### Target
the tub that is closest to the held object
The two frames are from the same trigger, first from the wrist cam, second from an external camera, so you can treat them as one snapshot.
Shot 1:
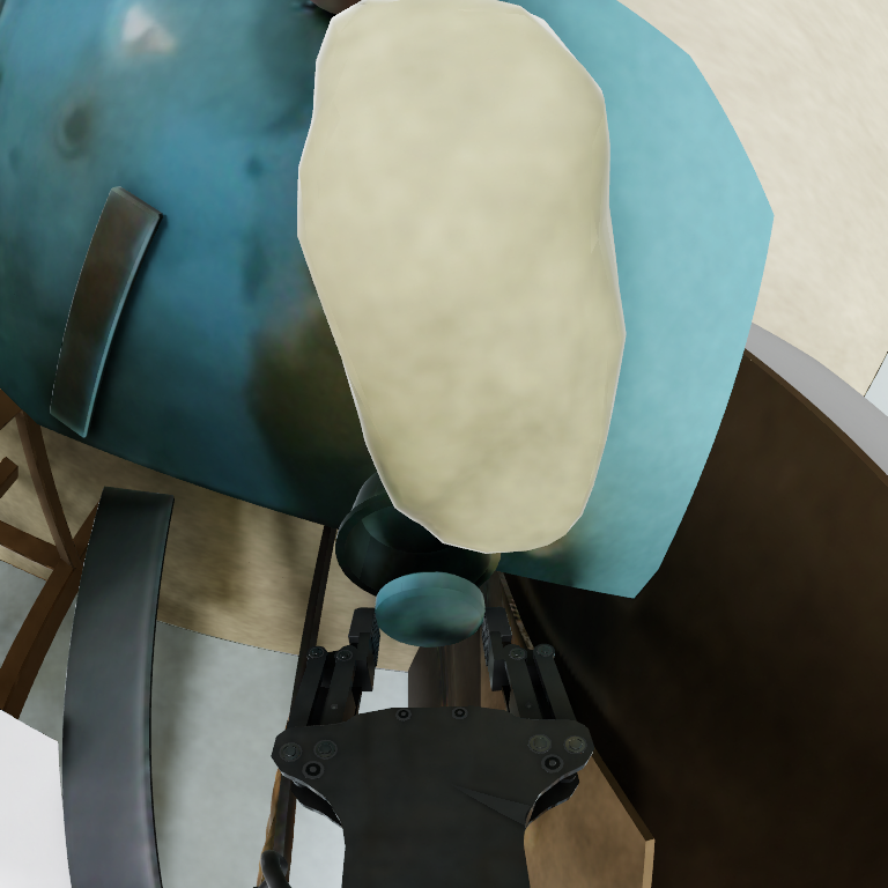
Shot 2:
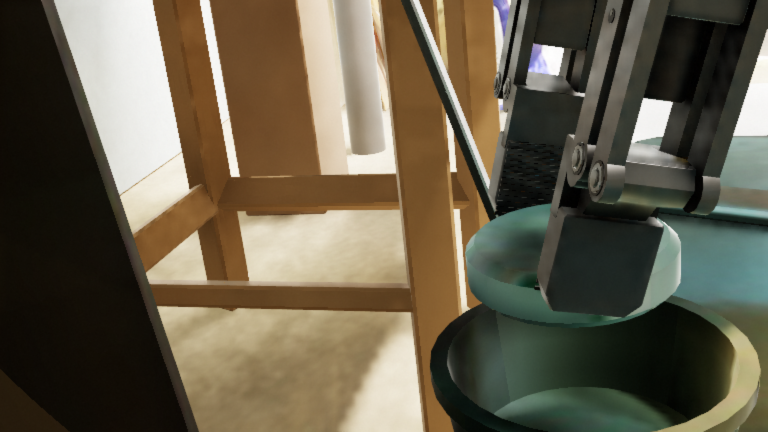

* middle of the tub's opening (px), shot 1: (417, 557)
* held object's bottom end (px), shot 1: (429, 600)
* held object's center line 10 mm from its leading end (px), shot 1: (430, 621)
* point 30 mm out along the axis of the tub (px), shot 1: (417, 614)
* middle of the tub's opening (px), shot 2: (587, 351)
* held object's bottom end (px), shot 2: (571, 282)
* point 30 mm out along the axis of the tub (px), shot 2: (584, 229)
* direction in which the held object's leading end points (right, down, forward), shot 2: [0.12, 0.93, 0.34]
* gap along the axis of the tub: 20.2 mm
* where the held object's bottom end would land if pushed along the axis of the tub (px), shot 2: (574, 365)
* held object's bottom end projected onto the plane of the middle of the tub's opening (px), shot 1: (429, 563)
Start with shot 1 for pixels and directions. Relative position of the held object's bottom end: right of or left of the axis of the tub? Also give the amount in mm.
4.9 mm right
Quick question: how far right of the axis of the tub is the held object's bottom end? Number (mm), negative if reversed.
4.9
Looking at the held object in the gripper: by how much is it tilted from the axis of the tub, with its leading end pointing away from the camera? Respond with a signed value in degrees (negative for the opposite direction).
-1
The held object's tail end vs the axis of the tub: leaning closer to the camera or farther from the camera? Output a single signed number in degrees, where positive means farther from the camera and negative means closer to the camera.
1
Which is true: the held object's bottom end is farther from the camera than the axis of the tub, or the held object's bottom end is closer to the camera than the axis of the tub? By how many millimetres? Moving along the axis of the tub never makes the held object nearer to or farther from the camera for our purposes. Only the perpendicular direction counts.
4.3 mm farther
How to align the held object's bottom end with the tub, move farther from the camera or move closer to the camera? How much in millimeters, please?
4.3 mm closer
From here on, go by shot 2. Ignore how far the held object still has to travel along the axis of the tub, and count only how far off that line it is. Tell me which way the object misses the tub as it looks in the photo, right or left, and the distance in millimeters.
Left, 2.9 millimeters
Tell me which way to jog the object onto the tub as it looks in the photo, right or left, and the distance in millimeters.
Right, 2.9 millimeters
